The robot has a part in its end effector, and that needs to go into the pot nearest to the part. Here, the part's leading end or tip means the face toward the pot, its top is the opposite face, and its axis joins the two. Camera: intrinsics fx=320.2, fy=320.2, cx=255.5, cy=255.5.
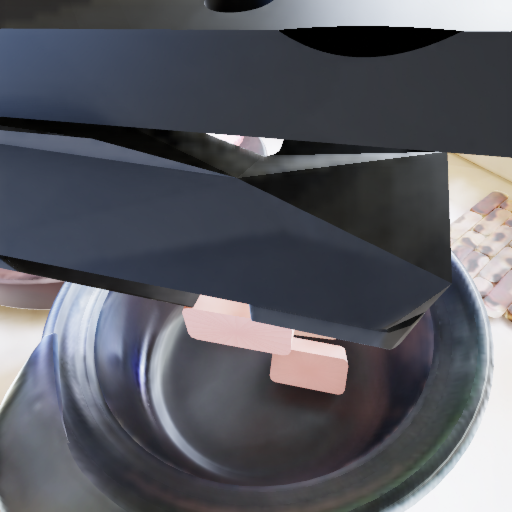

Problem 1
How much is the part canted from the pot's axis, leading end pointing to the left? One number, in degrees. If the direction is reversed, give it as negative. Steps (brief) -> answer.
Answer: Leading end at (245, 325)
10 mm back along its center line: (243, 309)
If it were straight, that would be at (243, 310)
The difference has a component of 0.3 px to the right
At about 2.67 px/mm, that's 0.3 / 2.67 = 0.1 mm
Its top leans asin(0.1 / 10) = 1° that way, so its leading end points to the left
Answer: 1
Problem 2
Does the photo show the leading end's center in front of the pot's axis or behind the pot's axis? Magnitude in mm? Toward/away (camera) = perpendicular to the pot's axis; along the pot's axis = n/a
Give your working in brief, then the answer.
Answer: Leading end at (245, 325), pot at (256, 276)
Gap along the axis ≈ 0.9 mm
Pushed straight in, it lands at (245, 326)
Its miss has a component of 49.3 px toward the viewer
Scale that way ≈ 1.83 px/mm
Offset = 49.3 / 1.83 = 26.9 mm
Answer: in front, 26.9 mm
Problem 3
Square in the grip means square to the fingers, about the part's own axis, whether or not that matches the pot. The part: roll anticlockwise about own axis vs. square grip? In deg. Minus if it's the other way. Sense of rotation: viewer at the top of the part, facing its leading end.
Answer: 1
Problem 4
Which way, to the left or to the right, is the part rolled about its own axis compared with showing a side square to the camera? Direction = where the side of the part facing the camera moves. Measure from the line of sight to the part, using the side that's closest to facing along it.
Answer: left
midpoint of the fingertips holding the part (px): (246, 300)
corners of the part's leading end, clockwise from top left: (209, 297), (296, 313), (288, 358), (191, 338)
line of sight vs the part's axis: 35°
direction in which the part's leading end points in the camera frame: [0.03, 0.74, 0.68]
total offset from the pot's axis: 27.7 mm
